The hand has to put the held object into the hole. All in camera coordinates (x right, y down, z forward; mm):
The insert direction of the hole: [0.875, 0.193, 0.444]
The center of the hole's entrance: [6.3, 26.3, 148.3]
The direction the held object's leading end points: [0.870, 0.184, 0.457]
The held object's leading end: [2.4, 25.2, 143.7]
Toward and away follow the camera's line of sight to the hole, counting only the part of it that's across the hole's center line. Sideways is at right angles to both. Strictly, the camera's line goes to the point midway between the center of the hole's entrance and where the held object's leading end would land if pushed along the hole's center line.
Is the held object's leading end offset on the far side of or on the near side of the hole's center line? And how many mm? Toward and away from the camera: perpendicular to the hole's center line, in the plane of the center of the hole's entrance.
near side, 2 mm
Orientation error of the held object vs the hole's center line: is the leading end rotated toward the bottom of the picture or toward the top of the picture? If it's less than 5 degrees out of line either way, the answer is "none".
none
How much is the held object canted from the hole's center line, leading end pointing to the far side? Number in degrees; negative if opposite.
0.7
